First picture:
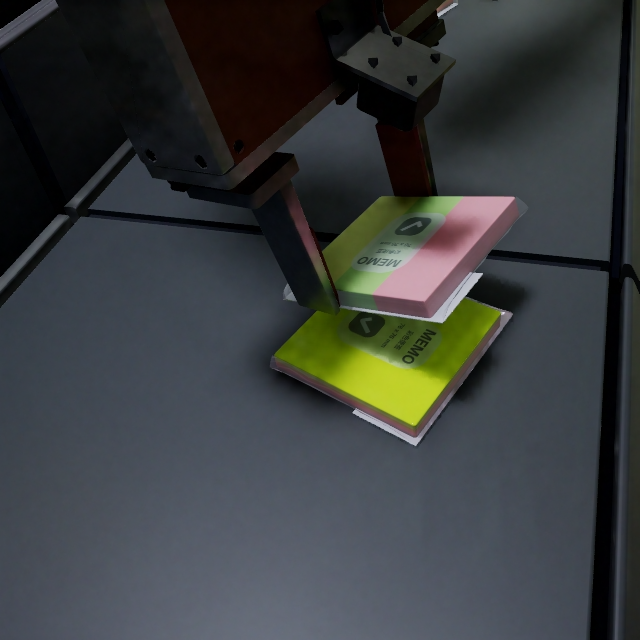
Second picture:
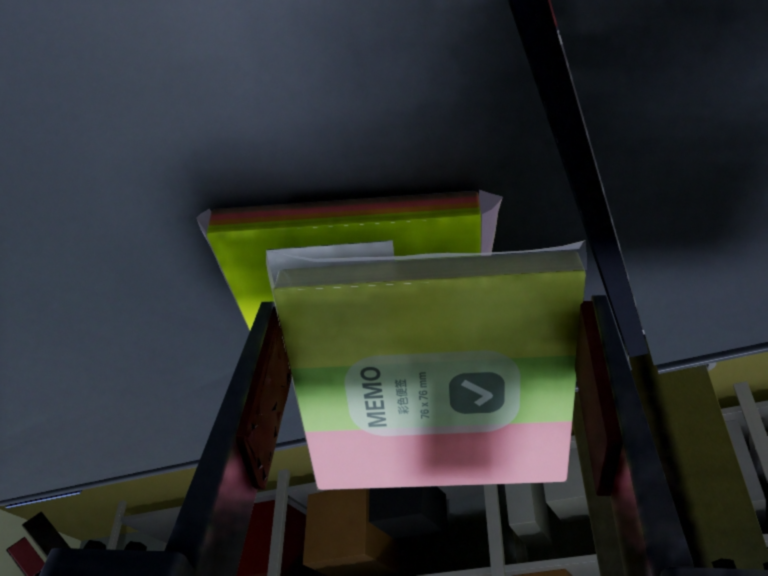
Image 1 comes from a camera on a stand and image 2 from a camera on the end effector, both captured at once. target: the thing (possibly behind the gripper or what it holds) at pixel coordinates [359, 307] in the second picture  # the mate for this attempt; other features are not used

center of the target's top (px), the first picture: [388, 332]
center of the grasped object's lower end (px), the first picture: [405, 259]
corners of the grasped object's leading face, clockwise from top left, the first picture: [284, 301], [378, 211], [533, 215], [442, 326]
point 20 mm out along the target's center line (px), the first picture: [385, 301]
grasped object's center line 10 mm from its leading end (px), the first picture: [398, 241]
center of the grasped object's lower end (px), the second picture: [430, 371]
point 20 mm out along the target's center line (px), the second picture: [358, 360]
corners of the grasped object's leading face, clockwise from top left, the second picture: [267, 247], [581, 227], [561, 469], [318, 478]
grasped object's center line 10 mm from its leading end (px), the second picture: [431, 395]
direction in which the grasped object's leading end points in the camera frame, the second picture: [0.03, -0.57, 0.82]
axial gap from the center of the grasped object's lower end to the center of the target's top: 26.8 mm
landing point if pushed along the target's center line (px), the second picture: [427, 297]
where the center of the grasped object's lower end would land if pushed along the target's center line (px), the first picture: [407, 302]

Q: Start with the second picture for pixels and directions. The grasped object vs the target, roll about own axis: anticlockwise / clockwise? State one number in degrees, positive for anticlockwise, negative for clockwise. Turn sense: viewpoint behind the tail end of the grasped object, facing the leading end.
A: 0

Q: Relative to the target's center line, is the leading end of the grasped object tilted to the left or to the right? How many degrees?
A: right, 1°

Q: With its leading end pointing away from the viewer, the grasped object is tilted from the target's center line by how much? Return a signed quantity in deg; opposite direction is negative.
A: 18

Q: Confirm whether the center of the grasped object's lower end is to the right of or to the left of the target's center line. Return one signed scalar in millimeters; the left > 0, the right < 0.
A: -21.6

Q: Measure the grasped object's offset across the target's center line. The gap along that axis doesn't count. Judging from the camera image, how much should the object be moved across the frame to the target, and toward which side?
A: 21.6 mm toward the left

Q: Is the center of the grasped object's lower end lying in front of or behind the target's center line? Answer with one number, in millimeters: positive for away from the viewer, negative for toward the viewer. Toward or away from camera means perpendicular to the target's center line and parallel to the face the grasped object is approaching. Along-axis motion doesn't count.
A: -5.3

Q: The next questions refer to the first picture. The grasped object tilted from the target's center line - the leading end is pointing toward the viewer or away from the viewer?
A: toward
